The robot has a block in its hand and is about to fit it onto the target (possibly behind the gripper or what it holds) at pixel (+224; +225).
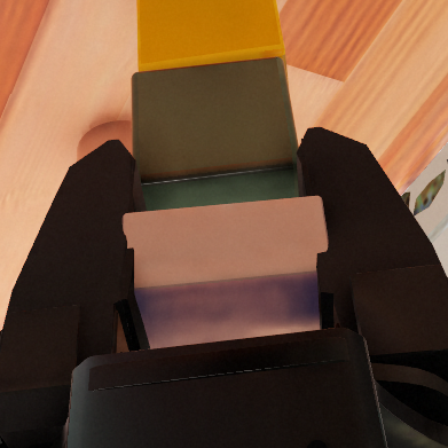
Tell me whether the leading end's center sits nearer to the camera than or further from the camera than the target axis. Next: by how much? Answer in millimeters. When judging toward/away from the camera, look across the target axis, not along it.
nearer, 14.3 mm

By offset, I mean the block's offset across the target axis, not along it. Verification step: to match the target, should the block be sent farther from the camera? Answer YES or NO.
YES
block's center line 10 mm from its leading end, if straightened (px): (233, 313)

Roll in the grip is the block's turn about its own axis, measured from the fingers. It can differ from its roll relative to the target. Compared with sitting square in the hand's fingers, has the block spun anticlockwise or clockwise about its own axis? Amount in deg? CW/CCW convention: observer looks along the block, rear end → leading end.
clockwise, 1°

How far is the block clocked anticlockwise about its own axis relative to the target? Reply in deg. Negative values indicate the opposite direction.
-1

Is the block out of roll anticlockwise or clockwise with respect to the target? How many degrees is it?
clockwise, 1°
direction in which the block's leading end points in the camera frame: [-0.10, -0.71, 0.69]
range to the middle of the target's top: 17.5 cm
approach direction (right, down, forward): [-0.13, -0.72, 0.68]
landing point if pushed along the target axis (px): (219, 173)
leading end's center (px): (228, 260)
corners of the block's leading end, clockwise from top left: (121, 209), (321, 191), (320, 304), (146, 321)
